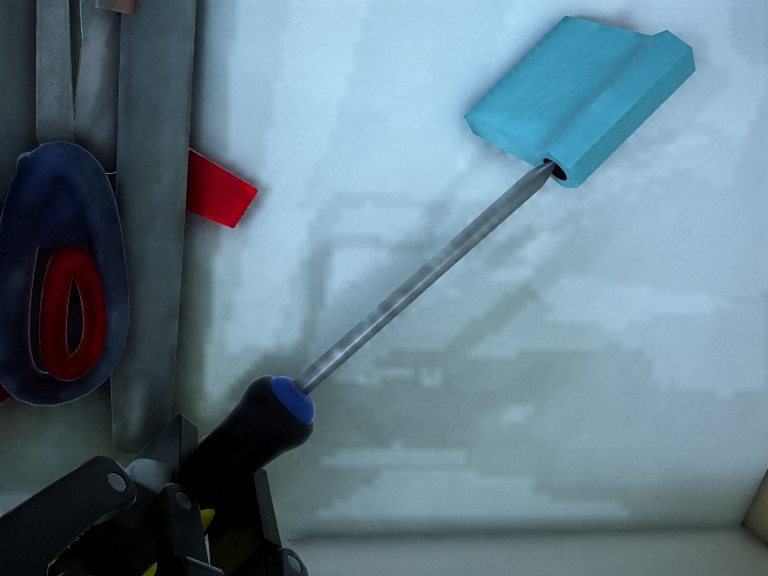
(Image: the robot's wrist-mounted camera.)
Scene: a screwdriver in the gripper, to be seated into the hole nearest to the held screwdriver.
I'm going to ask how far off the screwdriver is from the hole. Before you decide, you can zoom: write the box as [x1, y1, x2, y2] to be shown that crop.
[480, 110, 590, 220]
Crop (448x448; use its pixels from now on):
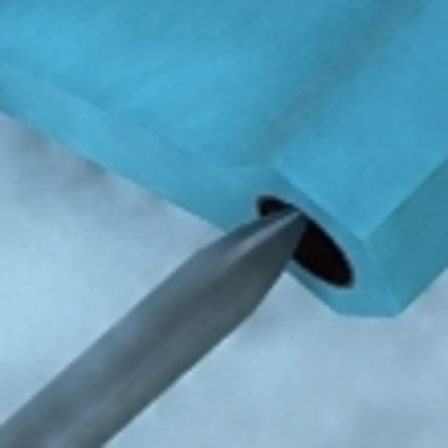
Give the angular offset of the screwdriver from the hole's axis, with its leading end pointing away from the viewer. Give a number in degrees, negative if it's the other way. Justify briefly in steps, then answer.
Leading end at (301, 213)
10 mm back along its center line: (197, 308)
If it were straight, that would be at (203, 310)
The difference has a component of 2.6 px away from the viewer
At about 4.1 px/mm, that's 2.6 / 4.1 = 0.6 mm
Its rear end leans asin(0.6 / 10) = 3° that way, so its leading end points toward the viewer
So: -3
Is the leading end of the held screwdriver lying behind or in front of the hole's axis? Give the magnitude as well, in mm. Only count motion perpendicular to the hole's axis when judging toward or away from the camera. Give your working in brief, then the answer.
Leading end at (301, 213), hole at (305, 242)
Gap along the axis ≈ 0.3 mm
Pushed straight in, it lands at (304, 210)
Its miss has a component of 21.9 px toward the viewer
Scale that way ≈ 4.79 px/mm
Offset = 21.9 / 4.79 = 4.6 mm
So: In front, 4.6 mm
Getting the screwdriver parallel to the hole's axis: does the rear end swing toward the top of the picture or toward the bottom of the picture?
Down
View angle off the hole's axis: 71°
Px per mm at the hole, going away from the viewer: 4.7
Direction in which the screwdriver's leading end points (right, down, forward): [0.73, -0.68, -0.06]
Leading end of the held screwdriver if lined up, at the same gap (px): (302, 245)
